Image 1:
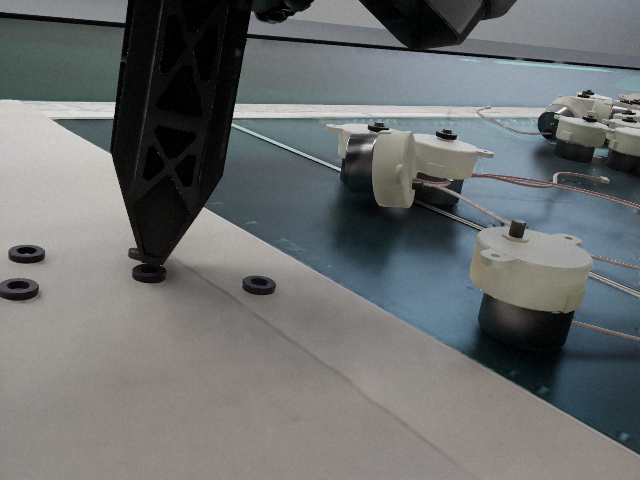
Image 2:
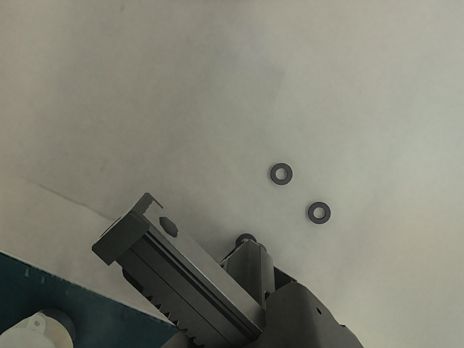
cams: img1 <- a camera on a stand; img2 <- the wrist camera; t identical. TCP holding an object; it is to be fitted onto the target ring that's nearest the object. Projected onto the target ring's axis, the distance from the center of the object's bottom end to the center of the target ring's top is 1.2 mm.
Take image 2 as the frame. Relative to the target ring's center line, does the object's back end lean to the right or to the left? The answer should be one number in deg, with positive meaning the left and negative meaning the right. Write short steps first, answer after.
Leading end at x=256, y=252
10 mm back along its center line: x=255, y=264
If it were straight, that would be at x=254, y=259
The difference has a component of 2.9 px to the right
At about 2.46 px/mm, that's 2.9 / 2.46 = 1.2 mm
Its back end leans asin(1.2 / 10) = 7° that way, so its leading end points to the left
Answer: -7
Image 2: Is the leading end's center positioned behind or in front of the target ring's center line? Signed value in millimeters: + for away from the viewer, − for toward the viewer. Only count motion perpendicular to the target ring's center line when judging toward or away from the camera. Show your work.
Image 2: leading end at x=256, y=252, target ring at x=246, y=244
Image 1: leading end at x=144, y=258, target ring at x=149, y=270
Let g be the gap along the axis, d the offset away from image 2's camera, and s the offset to the right in image 2
s ≈ 5.1 mm
In image 2 it looks 1.5 mm out along the axis: 0.27 g + 0.96 d - 0.05 s = 1.5
In image 1 it looks 3.1 mm out along the axis: 0.92 g + 0.22 d + 0.32 s = 3.1
Solving: g = 1.2 mm, d = 1.5 mm
Answer: 1.5
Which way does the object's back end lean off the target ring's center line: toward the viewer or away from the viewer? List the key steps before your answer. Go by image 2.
Leading end at x=256, y=252
10 mm back along its center line: x=255, y=264
If it were straight, that would be at x=254, y=259
The difference has a component of 4.6 px away from the viewer
At about 2.37 px/mm, that's 4.6 / 2.37 = 1.9 mm
Its back end leans asin(1.9 / 10) = 11° that way, so its leading end points toward the viewer
Answer: away
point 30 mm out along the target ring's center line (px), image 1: x=157, y=164
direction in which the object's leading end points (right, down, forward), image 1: [-0.19, 0.97, 0.11]
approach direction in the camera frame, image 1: [-0.14, 0.93, 0.33]
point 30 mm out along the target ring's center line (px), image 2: x=238, y=266
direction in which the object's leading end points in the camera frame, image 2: [0.07, -0.30, 0.95]
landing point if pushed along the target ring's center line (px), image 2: x=256, y=251
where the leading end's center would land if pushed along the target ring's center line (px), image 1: x=144, y=262
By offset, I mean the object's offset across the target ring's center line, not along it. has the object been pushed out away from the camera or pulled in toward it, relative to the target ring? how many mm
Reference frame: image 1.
pushed out away from the camera, 5.1 mm
